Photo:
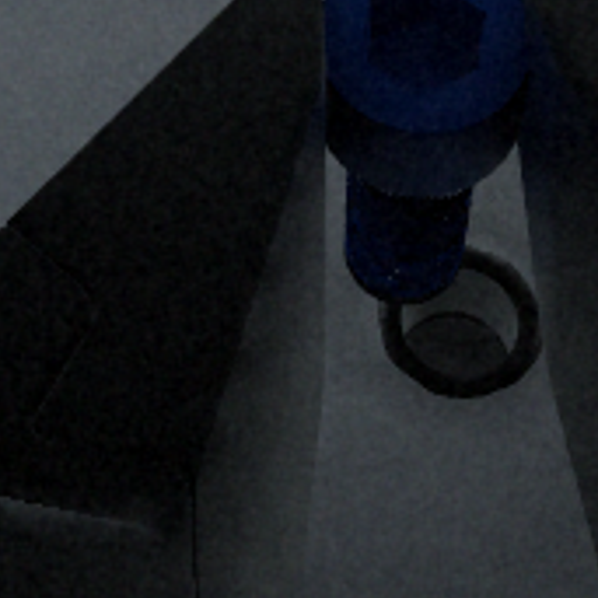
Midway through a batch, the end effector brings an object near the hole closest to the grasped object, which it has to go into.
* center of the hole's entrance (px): [459, 319]
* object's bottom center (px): [403, 250]
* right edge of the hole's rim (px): [519, 327]
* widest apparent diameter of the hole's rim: 119 px
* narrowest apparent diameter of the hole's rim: 110 px
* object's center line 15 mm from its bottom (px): [413, 143]
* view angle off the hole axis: 25°
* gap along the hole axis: 24 mm
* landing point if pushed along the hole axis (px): [393, 397]
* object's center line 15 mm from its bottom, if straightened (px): [411, 137]

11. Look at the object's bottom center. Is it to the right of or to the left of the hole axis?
left

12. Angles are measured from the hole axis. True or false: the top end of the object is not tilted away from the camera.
True

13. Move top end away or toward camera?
away

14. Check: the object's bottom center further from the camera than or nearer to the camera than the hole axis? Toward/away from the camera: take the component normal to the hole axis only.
nearer

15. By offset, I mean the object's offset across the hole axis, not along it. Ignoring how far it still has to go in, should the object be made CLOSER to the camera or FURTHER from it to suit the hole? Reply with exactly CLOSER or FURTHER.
FURTHER

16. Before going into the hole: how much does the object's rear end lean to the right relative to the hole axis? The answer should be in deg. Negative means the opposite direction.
+1
